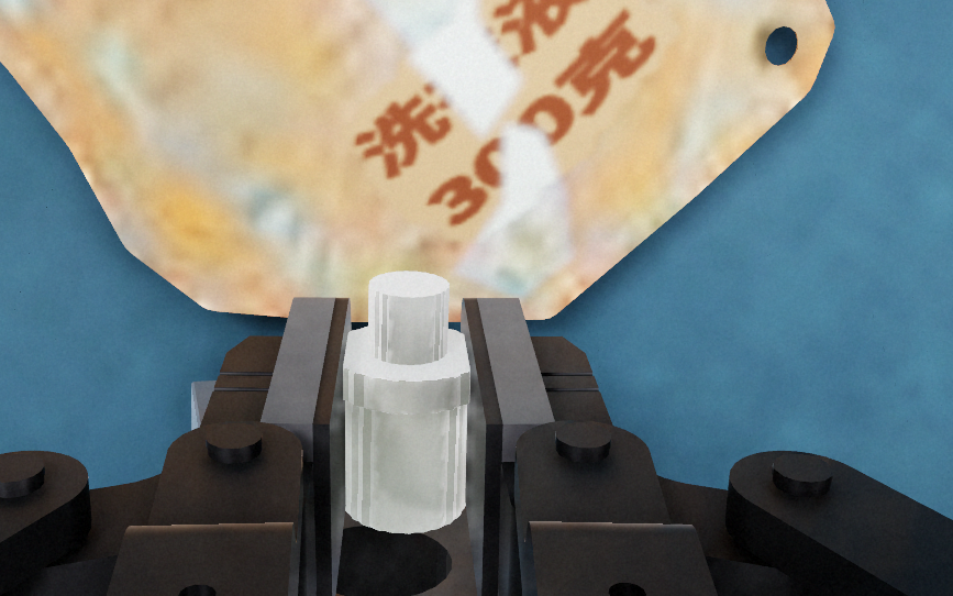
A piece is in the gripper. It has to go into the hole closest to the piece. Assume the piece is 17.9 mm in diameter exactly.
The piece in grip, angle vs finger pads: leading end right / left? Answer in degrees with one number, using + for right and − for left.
-1

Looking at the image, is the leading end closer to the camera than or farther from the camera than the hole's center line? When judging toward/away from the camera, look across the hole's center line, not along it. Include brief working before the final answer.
Leading end at (403, 505), hole at (376, 560)
Gap along the axis ≈ 10.1 mm
Pushed straight in, it lands at (401, 581)
Its miss has a component of 20.6 px closer to the camera
Scale that way ≈ 4.05 px/mm
Offset = 20.6 / 4.05 = 5.1 mm
=> closer

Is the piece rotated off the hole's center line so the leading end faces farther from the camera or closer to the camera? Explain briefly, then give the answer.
If it were straight, the piece would be seen about 64° from end-on
It's seen about 61° from end-on
Its back end leans 64 - 61 = 3° closer to the camera, so its leading end points farther from the camera
=> farther

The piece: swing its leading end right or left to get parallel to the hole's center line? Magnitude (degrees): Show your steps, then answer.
Leading end at (403, 505)
20 mm back along its center line: (407, 349)
If it were straight, that would be at (409, 346)
The difference has a component of 1.4 px left
At about 8.71 px/mm, that's 1.4 / 8.71 = 0.2 mm
Its back end leans asin(0.2 / 20) = 1° that way, so its leading end points right
=> 1 degree left

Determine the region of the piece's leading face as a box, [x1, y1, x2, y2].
[341, 476, 465, 537]

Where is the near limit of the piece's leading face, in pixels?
(403, 537)

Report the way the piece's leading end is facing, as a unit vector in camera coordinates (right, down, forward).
[-0.03, 0.95, 0.30]

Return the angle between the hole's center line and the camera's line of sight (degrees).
62
